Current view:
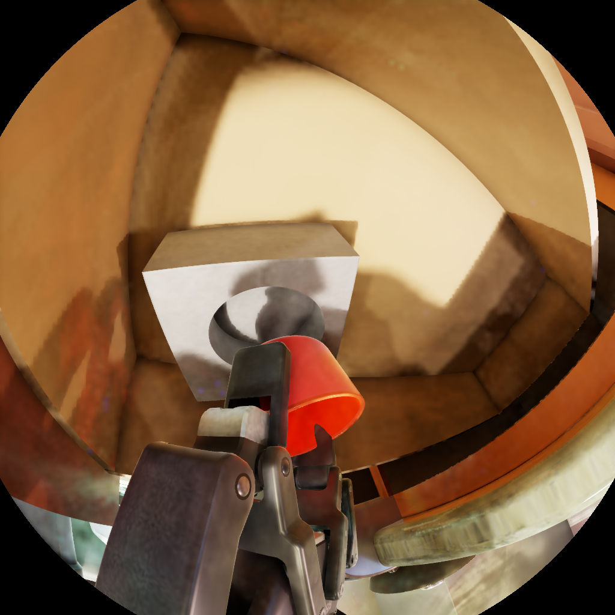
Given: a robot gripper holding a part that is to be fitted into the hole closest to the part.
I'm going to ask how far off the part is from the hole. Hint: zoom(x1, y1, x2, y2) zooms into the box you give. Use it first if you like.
zoom(100, 180, 380, 460)
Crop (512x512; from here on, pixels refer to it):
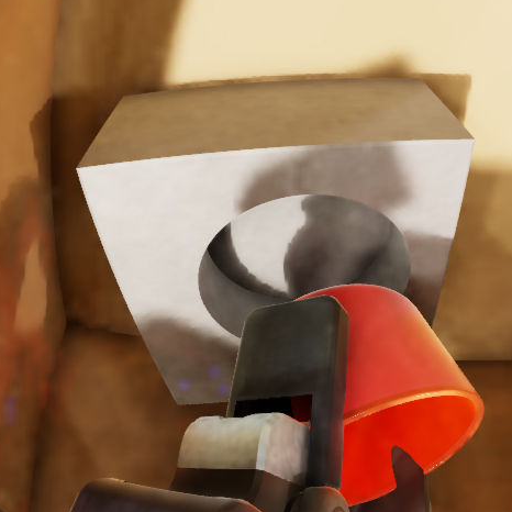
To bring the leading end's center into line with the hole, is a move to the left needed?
yes
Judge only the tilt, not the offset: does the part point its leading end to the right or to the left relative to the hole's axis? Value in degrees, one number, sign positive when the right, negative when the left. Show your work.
Leading end at (328, 348)
30 mm back along its center line: (371, 443)
If it were straight, that would be at (350, 450)
The difference has a component of 21.6 px to the right
At about 4.37 px/mm, that's 21.6 / 4.37 = 4.9 mm
Its rear end leans asin(4.9 / 30) = 9° that way, so its leading end points to the left
Answer: -9
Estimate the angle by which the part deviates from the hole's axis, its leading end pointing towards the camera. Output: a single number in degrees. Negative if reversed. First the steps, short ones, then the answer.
Leading end at (328, 348)
30 mm back along its center line: (371, 443)
If it were straight, that would be at (350, 450)
The difference has a component of 1.1 px nearer to the camera
At about 1.62 px/mm, that's 1.1 / 1.62 = 0.7 mm
Its rear end leans asin(0.7 / 30) = 1° that way, so its leading end points further from the camera
Answer: -1
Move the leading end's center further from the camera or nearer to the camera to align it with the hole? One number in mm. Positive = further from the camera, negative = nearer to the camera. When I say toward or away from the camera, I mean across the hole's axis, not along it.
-15.8
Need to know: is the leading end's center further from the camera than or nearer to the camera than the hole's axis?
further
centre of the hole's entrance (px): (306, 285)
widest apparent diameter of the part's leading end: 180 px
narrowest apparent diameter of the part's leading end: 108 px
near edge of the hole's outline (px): (291, 196)
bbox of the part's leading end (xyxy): [239, 280, 411, 401]
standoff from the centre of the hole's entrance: 9.6 mm
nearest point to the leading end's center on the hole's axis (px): (311, 313)
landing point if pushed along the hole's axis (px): (323, 321)
